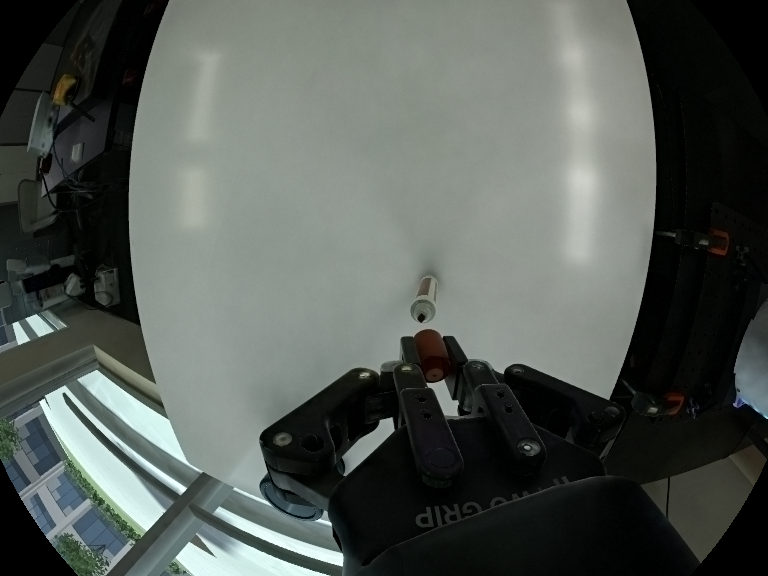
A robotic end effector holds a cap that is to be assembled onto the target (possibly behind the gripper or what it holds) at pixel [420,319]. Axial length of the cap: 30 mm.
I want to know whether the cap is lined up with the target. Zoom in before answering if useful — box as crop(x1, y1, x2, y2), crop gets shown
crop(370, 300, 470, 400)
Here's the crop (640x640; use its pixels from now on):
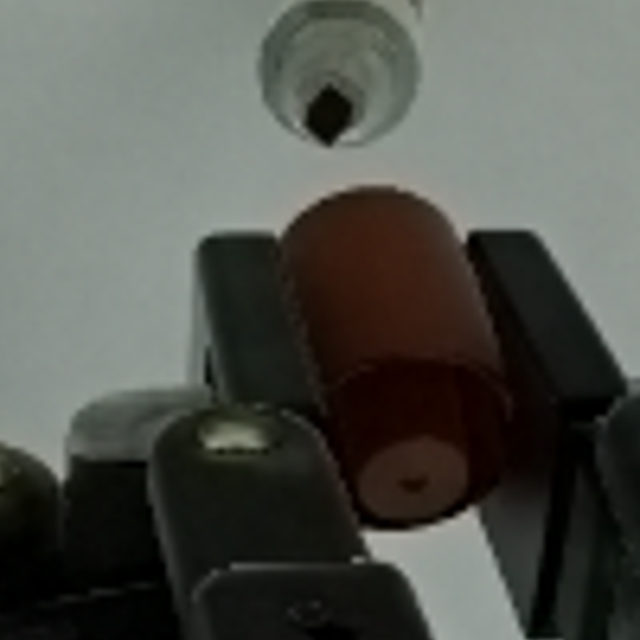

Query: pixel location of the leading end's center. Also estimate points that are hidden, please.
(365, 267)

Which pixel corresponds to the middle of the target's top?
(326, 125)

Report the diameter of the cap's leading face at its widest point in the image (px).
196 px

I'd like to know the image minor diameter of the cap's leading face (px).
158 px

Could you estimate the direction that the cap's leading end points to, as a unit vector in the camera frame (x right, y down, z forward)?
[0.00, -0.41, 0.91]

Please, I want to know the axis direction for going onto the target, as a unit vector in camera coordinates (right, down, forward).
[0.20, -0.23, 0.95]

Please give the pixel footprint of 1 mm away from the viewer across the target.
9.4

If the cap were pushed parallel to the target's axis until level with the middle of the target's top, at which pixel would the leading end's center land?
(376, 197)

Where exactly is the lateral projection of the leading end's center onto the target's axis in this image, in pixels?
(310, 189)

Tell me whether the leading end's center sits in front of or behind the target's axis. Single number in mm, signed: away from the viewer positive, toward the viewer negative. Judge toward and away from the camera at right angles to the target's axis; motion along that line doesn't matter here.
+6.6

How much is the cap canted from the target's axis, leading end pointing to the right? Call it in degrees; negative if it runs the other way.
-13

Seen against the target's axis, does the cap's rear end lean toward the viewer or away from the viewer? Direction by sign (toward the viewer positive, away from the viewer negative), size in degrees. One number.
-9

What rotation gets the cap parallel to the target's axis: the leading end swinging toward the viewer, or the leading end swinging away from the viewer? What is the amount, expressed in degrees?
away, 9 deg
